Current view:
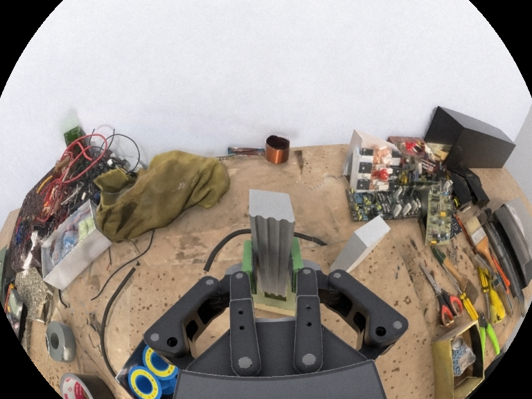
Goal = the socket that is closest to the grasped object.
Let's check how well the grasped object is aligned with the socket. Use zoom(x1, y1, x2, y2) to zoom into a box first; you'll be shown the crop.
zoom(200, 180, 360, 340)
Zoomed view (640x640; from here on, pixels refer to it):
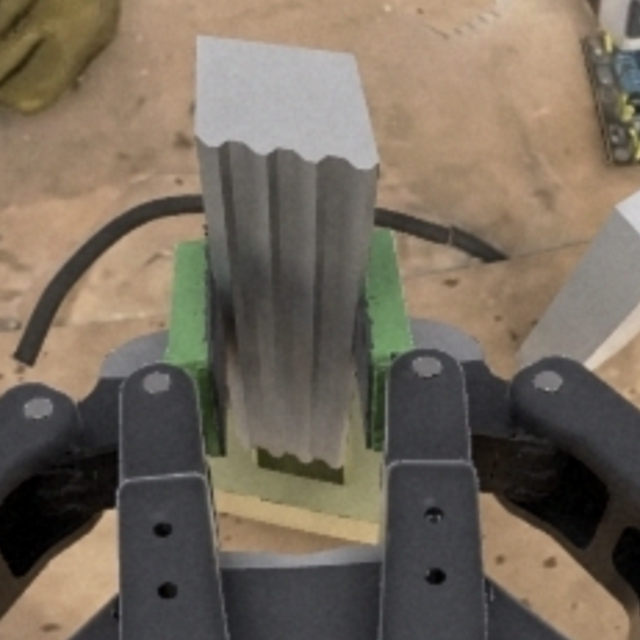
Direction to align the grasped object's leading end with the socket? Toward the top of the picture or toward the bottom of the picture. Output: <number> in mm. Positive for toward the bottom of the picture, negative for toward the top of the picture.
0.3
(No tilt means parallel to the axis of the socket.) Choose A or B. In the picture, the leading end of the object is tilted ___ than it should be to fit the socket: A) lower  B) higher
A
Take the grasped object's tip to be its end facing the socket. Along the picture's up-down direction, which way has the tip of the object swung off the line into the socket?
Downward
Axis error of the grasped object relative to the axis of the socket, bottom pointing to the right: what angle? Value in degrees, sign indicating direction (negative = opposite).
0
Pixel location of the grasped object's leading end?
[285, 412]
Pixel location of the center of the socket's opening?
[299, 427]
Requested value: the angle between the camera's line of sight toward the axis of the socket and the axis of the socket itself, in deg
14°
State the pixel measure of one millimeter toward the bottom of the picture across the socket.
3.3
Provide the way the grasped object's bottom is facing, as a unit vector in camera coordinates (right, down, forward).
[0.03, 0.78, 0.62]
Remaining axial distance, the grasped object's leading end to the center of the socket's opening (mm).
Unclear when looking along the axis: about 2 to 27 mm. A side view would settle it.
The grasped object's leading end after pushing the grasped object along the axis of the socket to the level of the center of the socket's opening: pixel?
[286, 427]
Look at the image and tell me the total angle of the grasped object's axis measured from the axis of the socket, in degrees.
12°
